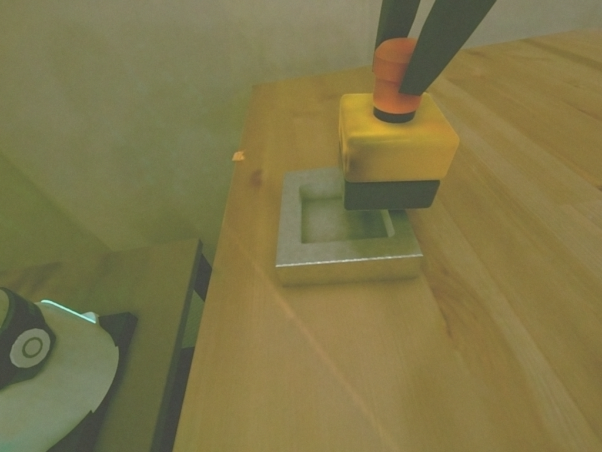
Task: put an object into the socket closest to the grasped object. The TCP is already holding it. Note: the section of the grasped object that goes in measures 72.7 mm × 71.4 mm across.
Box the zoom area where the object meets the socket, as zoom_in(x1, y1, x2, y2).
zoom_in(190, 0, 550, 360)
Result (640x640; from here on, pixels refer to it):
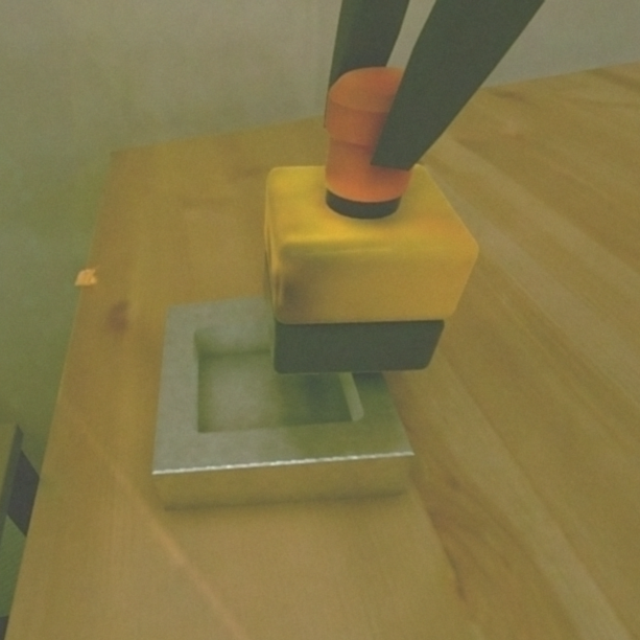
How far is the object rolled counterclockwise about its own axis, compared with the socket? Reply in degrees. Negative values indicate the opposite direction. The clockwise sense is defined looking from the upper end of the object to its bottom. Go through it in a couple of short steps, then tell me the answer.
Across its bottom, its midline runs from (268, 329) to (407, 323)
Matched to the socket, that would run from (268, 330) to (407, 322)
So it's rolled about 1° clockwise
So: -1
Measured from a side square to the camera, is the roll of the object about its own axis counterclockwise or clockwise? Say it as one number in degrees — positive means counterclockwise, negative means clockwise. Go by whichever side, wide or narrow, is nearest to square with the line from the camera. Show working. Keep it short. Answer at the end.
Across its bottom, its midline runs from (268, 329) to (407, 323)
Square to the camera, that would run from (270, 317) to (410, 335)
So it's rolled about 16° counterclockwise
So: 16
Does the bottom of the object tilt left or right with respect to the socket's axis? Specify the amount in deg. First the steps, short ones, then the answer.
Bottom at (337, 326)
50 mm back along its center line: (354, 235)
If it were straight, that would be at (346, 234)
The difference has a component of 7.6 px right
At about 2.4 px/mm, that's 7.6 / 2.4 = 3.2 mm
Its upper end leans asin(3.2 / 50) = 4° that way, so its bottom points left
So: Left, 4 degrees
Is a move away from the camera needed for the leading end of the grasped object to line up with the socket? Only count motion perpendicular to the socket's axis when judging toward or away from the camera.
No
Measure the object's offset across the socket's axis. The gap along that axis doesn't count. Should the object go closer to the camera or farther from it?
Closer
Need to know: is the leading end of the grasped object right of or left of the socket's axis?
Right
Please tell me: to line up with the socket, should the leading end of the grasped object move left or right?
Left
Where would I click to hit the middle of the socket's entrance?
(268, 368)
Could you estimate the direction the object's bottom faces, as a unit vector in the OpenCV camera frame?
[0.08, 0.67, 0.74]
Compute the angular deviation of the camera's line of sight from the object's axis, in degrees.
52 degrees
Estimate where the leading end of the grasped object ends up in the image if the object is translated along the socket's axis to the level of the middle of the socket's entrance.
(336, 336)
